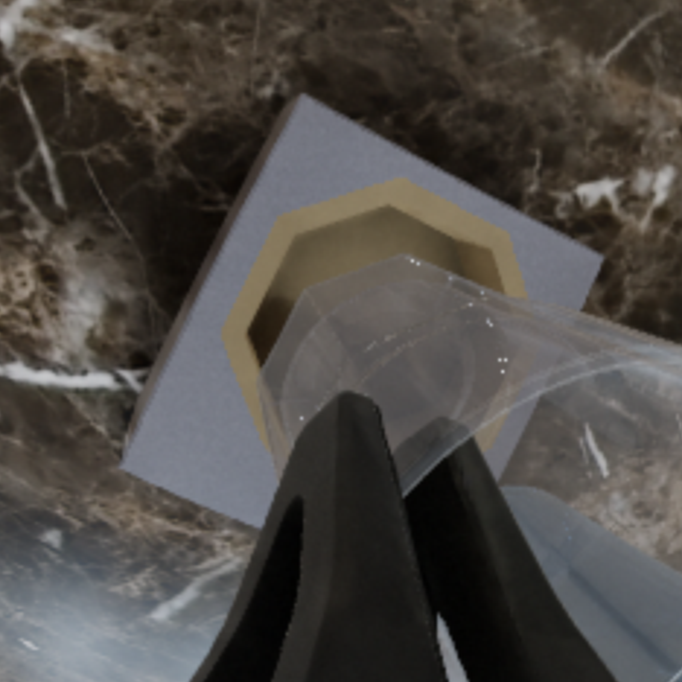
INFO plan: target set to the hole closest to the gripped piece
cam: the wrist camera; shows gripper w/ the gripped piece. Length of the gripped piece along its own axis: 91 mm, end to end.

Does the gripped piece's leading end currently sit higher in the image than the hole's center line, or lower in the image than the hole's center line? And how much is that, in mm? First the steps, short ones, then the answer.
Leading end at [388, 379], hole at [388, 342]
Gap along the axis ≈ 7.0 mm
Pushed straight in, it lands at [381, 372]
Its miss has a component of 29.8 px down in the image
Scale that way ≈ 3.69 px/mm
Offset = 29.8 / 3.69 = 8.1 mm
So: 8.1 mm lower

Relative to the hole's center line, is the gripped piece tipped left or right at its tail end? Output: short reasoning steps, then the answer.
Leading end at [388, 379]
50 mm back along its center line: [473, 476]
If it were straight, that would be at [449, 446]
The difference has a component of 25.0 px right
At about 5.01 px/mm, that's 25.0 / 5.01 = 5.0 mm
Its tail end leans asin(5.0 / 50) = 6° that way, so its leading end points left
So: right

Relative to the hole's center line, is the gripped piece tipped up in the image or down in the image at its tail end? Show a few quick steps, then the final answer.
Leading end at [388, 379]
50 mm back along its center line: [473, 476]
If it were straight, that would be at [449, 446]
The difference has a component of 33.6 px down in the image
At about 4.67 px/mm, that's 33.6 / 4.67 = 7.2 mm
Its tail end leans asin(7.2 / 50) = 8° that way, so its leading end points up in the image
So: down
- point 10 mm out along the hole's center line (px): [398, 351]
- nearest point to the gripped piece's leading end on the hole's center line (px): [395, 348]
